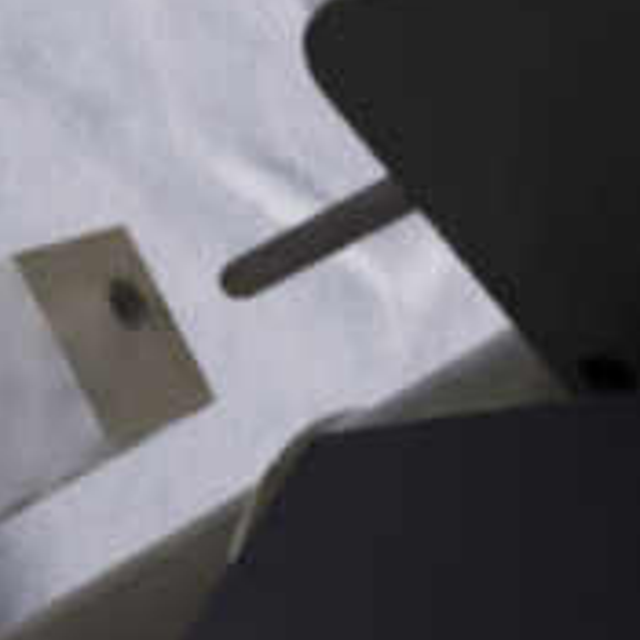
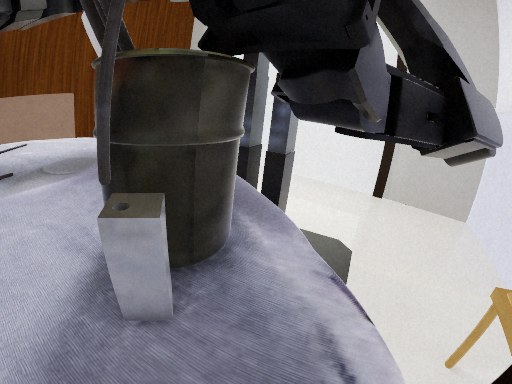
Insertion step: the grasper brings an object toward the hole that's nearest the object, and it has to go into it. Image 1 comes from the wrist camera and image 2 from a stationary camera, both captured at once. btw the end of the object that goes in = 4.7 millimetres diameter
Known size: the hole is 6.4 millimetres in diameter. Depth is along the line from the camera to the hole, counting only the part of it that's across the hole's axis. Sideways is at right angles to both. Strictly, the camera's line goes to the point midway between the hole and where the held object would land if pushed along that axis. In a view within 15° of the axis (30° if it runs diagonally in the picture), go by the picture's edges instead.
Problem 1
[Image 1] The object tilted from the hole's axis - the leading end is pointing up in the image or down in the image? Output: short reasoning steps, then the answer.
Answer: Leading end at x=228, y=285
20 mm back along its center line: x=388, y=200
If it were straight, that would be at x=386, y=194
The difference has a component of 6.2 px down in the image
At about 9.79 px/mm, that's 6.2 / 9.79 = 0.6 mm
Its tail end leans asin(0.6 / 20) = 2° that way, so its leading end points up in the image
=> up
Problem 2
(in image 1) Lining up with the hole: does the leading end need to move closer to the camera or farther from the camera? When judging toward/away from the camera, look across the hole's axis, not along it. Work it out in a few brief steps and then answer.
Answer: Image 1: leading end at x=228, y=285, hole at x=130, y=305
Image 2: leading end at x=105, y=183, hole at x=121, y=206
Let g be the gap along the axis, d the offset away from image 1's camera, and s the offset downward in image 1
s ≈ 3.3 mm
In image 1 it looks 9.1 mm out along the axis: 0.87 g + 0.5 d = 9.1
In image 2 it looks -5.0 mm across the axis (right is positive): -0.98 d + 0.17 s = -5.0
Solving: g = 7.2 mm, d = 5.7 mm
=> closer
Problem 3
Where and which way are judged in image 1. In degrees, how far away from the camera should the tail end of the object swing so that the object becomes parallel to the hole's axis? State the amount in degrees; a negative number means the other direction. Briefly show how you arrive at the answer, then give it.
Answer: Leading end at x=228, y=285
20 mm back along its center line: x=388, y=200
If it were straight, that would be at x=386, y=194
The difference has a component of 1.5 px closer to the camera
At about 3.96 px/mm, that's 1.5 / 3.96 = 0.4 mm
Its tail end leans asin(0.4 / 20) = 1° that way, so its leading end points farther from the camera
=> 1
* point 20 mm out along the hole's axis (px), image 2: x=116, y=148
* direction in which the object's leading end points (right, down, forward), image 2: [-0.12, 0.94, 0.32]
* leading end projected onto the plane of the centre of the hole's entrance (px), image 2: x=107, y=203
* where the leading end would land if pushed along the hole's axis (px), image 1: x=171, y=318
